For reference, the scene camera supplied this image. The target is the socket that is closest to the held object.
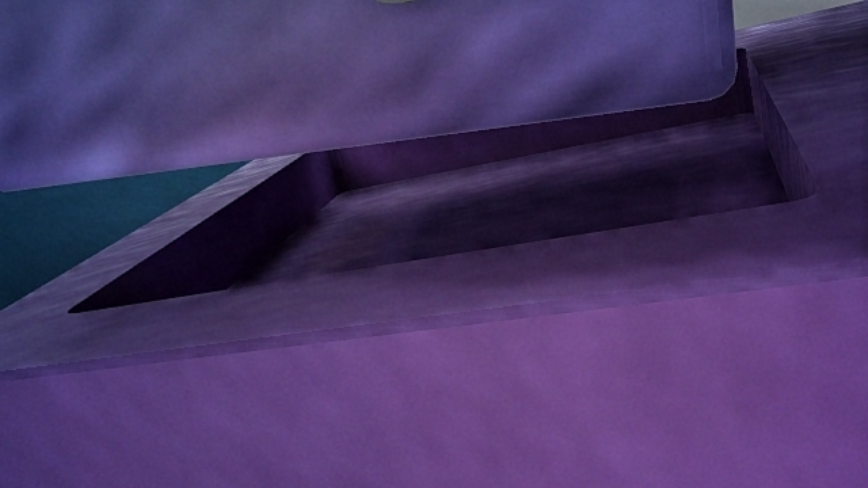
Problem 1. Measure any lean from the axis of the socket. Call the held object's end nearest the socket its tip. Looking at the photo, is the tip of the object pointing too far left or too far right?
It's pointing too far left.

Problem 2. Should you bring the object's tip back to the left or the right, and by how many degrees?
The right, 5.6°

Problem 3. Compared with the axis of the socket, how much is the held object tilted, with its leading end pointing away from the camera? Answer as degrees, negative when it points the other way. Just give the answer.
-3.2

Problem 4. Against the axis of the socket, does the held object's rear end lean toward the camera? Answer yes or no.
No

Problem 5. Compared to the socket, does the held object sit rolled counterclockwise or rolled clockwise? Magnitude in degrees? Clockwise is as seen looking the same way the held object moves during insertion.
Clockwise, 1.2 deg

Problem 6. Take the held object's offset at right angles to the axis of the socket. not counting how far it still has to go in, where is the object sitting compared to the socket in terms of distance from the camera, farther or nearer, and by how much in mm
nearer, 2.4 mm

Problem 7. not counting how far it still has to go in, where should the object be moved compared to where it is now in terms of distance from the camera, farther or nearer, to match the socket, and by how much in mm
farther, 2.4 mm

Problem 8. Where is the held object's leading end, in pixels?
(420, 102)

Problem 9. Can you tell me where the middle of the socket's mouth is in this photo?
(464, 156)

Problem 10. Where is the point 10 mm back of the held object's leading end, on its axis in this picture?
(405, 21)

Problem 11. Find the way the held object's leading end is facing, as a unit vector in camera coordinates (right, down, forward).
[0.17, 0.95, 0.26]

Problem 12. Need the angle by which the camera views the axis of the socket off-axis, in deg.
77.5 deg

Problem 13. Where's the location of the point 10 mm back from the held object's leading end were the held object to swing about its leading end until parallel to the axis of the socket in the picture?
(397, 23)

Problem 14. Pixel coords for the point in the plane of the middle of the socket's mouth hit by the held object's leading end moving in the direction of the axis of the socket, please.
(438, 167)
